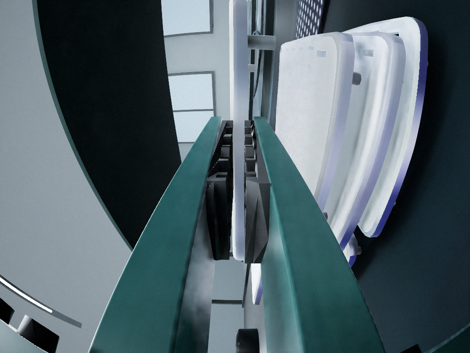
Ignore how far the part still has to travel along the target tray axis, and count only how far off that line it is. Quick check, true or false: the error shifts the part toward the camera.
True
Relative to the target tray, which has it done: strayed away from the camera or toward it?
toward
